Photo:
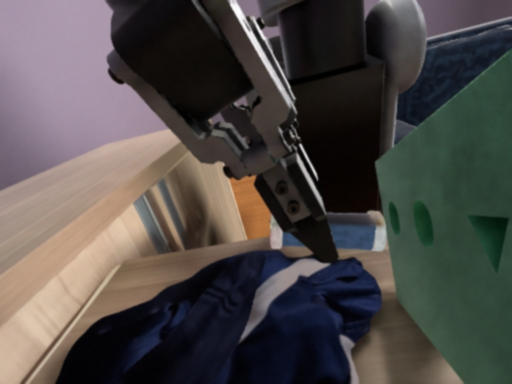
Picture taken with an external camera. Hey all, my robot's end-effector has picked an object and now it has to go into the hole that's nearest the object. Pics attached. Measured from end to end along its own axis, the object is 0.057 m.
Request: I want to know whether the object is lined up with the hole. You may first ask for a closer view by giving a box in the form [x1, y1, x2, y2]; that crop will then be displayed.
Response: [230, 90, 460, 320]
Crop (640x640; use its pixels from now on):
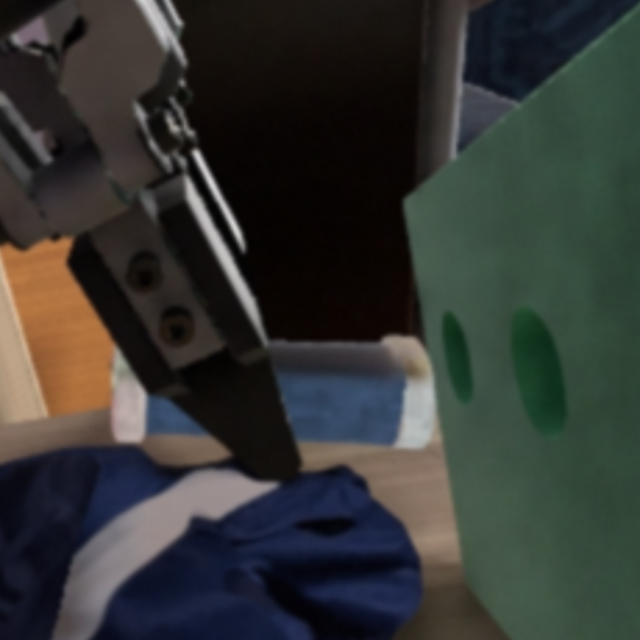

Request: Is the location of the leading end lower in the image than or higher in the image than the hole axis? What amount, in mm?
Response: Lower, 1.6 mm

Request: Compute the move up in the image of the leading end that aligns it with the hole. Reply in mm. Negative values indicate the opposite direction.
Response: 1.6

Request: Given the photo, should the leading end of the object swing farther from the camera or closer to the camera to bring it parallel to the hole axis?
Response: Closer

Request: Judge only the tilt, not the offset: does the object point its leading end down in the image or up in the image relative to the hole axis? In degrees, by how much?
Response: Down, 6°

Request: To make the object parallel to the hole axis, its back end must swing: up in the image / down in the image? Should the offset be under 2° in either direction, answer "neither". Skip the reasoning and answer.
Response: Down

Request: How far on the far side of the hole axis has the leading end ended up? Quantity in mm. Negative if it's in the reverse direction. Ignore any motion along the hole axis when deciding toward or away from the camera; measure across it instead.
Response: 1.9
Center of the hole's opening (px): [536, 371]
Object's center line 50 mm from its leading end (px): [150, 389]
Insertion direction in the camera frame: [0.96, -0.14, -0.24]
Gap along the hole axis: 19.2 mm
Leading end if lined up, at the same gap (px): [419, 382]
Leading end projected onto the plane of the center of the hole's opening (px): [534, 380]
